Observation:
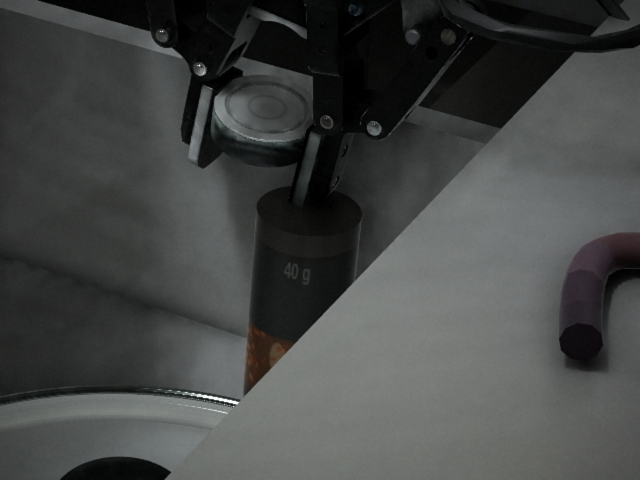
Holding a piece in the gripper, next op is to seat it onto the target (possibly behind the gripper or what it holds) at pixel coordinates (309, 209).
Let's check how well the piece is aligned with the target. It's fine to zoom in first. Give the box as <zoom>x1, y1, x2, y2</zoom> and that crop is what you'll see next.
<zoom>20, 0, 390, 370</zoom>
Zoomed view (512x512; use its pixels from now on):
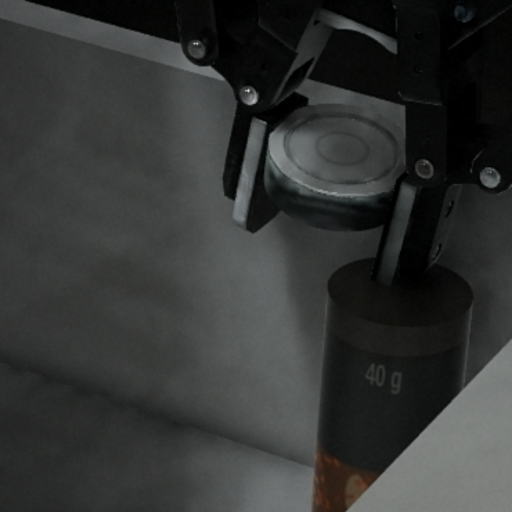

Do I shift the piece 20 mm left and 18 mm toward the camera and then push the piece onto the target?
No. That move goes the wrong way. Swing the piece's upper end 3° left and 12° away from the camera, pivoting on its bottom. Move the piece 20 mm right and 18 mm toward the camera. Then push it straight on.

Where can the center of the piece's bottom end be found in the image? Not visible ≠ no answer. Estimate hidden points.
(336, 184)

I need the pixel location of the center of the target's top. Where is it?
(400, 290)

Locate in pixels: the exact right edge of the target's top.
(473, 296)

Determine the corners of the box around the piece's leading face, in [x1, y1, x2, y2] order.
[264, 139, 409, 231]

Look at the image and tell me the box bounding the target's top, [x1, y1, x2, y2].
[327, 256, 473, 326]

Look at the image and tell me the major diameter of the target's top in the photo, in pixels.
146

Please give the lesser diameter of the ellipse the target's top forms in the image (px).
70

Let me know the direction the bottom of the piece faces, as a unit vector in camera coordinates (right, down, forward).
[-0.14, 0.74, 0.66]

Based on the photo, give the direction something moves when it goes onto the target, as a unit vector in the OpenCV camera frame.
[-0.09, 0.87, 0.49]

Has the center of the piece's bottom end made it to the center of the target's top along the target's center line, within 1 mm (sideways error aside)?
No

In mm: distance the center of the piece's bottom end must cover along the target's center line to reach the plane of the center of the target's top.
22 mm

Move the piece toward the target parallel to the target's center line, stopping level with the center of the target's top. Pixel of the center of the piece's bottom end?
(331, 253)

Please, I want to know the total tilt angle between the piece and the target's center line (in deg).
13
